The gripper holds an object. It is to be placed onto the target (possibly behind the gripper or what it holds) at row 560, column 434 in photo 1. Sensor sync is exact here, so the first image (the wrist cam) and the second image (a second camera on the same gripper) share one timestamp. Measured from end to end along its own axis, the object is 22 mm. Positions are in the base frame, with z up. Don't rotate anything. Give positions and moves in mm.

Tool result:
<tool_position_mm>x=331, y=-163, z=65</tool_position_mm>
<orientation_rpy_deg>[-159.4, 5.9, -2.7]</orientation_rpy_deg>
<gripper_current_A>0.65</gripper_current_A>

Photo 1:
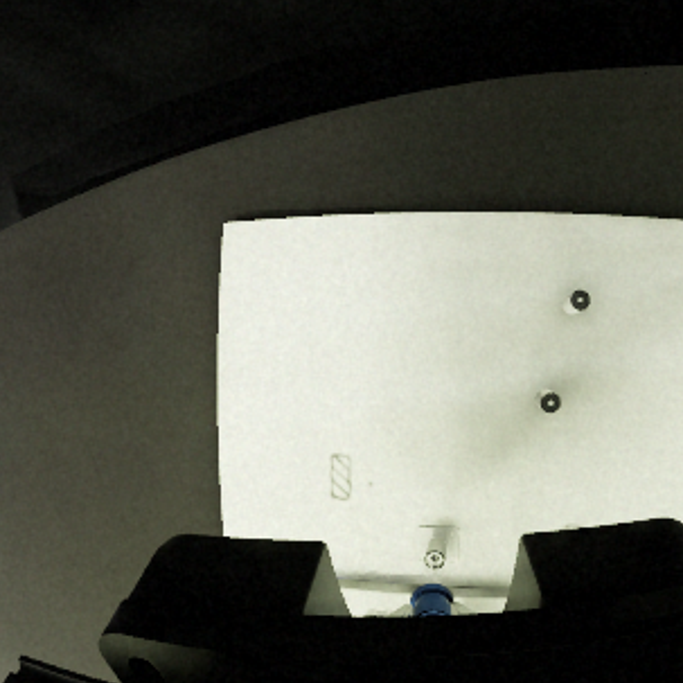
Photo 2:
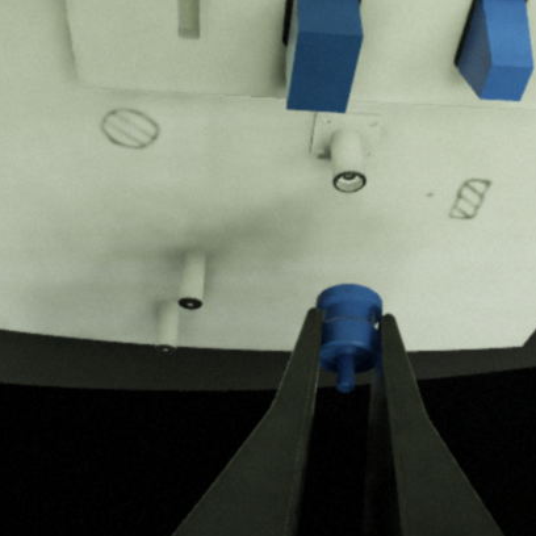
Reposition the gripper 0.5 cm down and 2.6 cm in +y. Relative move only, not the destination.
x=0, y=26, z=-5
